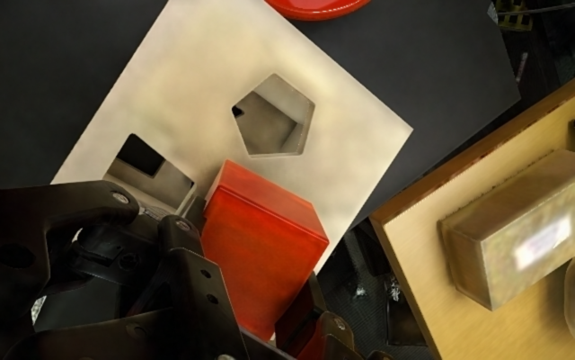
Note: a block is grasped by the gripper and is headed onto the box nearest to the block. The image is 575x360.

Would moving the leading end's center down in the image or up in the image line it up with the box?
Up
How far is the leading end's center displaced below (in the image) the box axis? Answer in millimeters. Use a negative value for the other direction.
21.2
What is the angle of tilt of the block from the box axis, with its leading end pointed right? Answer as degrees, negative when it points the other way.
15
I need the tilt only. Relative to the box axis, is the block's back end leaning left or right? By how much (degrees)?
Left, 15°
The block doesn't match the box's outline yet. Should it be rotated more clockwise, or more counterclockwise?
It should be rotated more clockwise.
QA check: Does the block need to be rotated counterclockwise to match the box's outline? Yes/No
No
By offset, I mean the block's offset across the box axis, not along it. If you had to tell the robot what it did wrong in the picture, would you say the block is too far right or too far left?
I'd say it's too far left.
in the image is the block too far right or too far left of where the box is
too far left
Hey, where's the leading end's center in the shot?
[246, 224]
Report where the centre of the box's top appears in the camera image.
[243, 174]
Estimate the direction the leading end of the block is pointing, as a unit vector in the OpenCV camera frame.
[-0.08, -0.25, 0.97]
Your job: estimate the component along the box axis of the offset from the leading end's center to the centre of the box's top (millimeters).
11.2 mm
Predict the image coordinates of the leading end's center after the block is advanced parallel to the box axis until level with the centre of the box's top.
[240, 216]
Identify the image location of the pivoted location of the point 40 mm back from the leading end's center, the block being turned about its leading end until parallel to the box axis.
[272, 260]
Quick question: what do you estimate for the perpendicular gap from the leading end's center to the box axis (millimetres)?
21.3 mm
